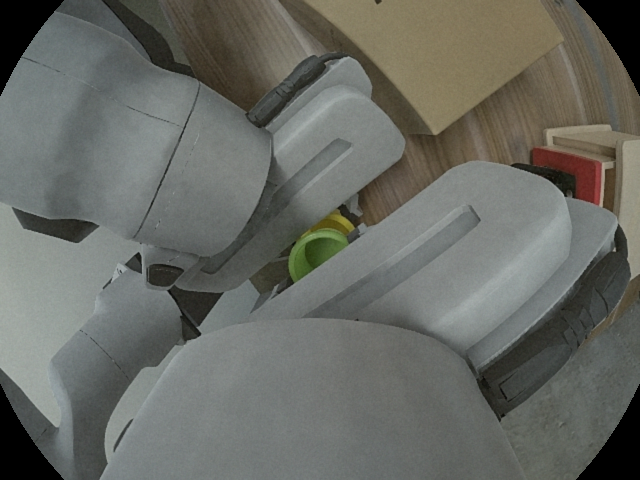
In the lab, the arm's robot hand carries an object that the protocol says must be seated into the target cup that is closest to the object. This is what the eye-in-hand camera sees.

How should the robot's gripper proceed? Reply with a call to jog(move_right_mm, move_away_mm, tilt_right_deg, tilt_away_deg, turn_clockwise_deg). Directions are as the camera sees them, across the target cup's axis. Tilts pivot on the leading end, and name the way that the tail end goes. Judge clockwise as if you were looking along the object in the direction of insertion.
jog(-2.3, -2.1, -1, 11, 0)
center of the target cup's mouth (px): (326, 243)
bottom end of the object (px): (327, 251)
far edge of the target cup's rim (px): (321, 265)
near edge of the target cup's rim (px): (332, 219)
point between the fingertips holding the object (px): (324, 263)
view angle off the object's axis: 17 degrees
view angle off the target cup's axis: 26 degrees
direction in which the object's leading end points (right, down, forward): [0.08, -0.25, 0.97]
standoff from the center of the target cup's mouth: 9.5 mm
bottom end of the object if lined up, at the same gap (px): (325, 248)
